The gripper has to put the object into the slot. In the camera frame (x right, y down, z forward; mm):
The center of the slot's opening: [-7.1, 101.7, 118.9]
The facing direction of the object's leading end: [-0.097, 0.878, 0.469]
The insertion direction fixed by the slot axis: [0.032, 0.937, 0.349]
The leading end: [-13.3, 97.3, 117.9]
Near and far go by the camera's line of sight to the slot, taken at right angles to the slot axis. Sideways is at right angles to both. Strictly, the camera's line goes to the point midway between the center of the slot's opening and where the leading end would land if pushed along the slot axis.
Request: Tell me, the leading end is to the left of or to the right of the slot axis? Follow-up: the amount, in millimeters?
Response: left, 5.8 mm

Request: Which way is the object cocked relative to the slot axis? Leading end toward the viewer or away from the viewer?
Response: away

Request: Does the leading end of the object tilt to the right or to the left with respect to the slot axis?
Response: left

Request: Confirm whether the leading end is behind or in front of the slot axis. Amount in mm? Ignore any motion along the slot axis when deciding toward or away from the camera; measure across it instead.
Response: behind, 1.7 mm
